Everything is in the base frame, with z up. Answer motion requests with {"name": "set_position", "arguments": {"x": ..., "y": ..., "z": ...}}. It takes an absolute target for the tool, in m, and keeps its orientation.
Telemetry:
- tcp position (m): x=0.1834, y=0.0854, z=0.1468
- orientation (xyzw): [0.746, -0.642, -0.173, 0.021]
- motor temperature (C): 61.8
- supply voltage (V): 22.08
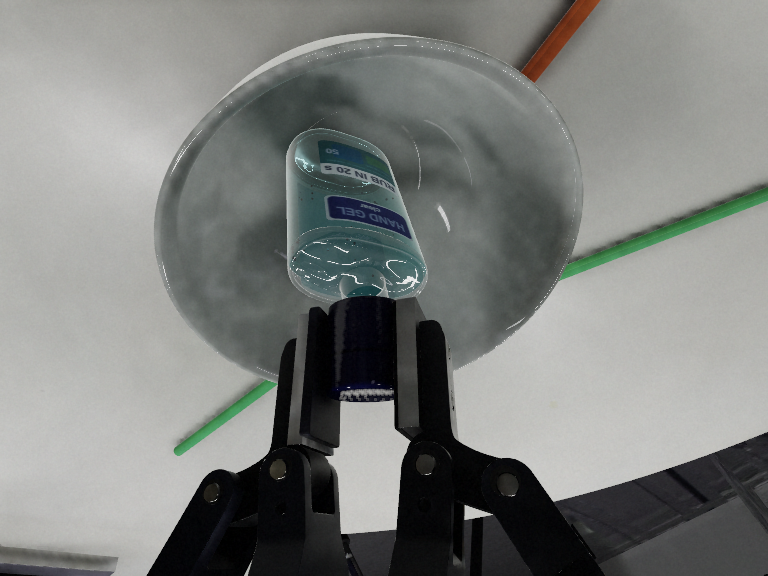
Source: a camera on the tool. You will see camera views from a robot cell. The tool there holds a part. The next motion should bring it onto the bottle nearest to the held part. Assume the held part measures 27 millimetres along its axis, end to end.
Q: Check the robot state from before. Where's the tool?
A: x=0.1834, y=0.0854, z=0.1468
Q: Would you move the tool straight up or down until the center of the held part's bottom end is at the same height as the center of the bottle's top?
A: {"name": "set_position", "arguments": {"x": 0.1834, "y": 0.0854, "z": 0.1324}}
